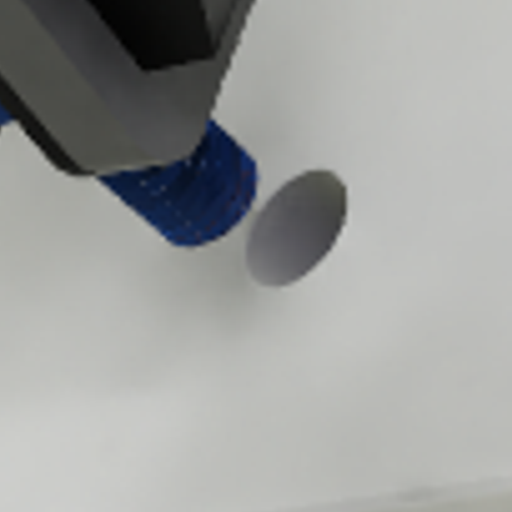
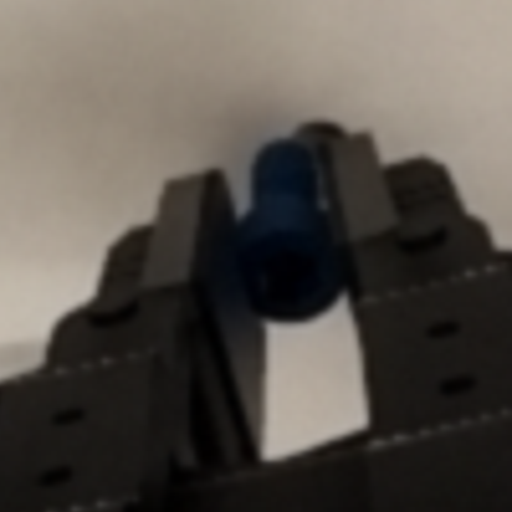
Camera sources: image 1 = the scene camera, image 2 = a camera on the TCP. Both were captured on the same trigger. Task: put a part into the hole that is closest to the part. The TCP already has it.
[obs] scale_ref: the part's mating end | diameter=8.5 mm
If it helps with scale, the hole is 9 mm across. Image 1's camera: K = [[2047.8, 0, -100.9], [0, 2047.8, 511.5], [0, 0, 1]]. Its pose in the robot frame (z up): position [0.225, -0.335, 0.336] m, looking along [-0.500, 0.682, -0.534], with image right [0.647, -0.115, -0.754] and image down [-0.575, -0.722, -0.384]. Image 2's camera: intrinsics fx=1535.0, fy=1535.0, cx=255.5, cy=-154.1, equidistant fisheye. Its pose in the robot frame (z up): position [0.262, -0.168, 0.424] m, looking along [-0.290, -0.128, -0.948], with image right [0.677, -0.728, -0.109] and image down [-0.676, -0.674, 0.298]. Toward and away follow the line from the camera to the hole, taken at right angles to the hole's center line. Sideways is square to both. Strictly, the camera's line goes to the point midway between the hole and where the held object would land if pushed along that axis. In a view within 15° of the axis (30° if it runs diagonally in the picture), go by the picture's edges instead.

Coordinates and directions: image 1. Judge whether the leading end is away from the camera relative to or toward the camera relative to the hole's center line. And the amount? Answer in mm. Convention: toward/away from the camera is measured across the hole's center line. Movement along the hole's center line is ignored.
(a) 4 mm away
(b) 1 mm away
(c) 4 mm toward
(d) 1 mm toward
a
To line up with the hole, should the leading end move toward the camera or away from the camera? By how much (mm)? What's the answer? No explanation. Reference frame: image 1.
Toward, 4 mm
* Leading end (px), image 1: (211, 200)
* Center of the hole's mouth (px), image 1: (293, 228)
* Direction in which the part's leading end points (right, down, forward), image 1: [0.67, 0.40, 0.63]
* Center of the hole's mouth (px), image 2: (320, 152)
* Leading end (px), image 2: (284, 167)
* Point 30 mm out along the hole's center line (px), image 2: (300, 277)
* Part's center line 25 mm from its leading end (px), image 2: (290, 267)
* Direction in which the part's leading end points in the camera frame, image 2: [-0.01, -0.26, 0.96]
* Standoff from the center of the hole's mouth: 4 mm
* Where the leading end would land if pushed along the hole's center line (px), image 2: (287, 151)
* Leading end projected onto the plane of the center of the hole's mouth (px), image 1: (252, 228)
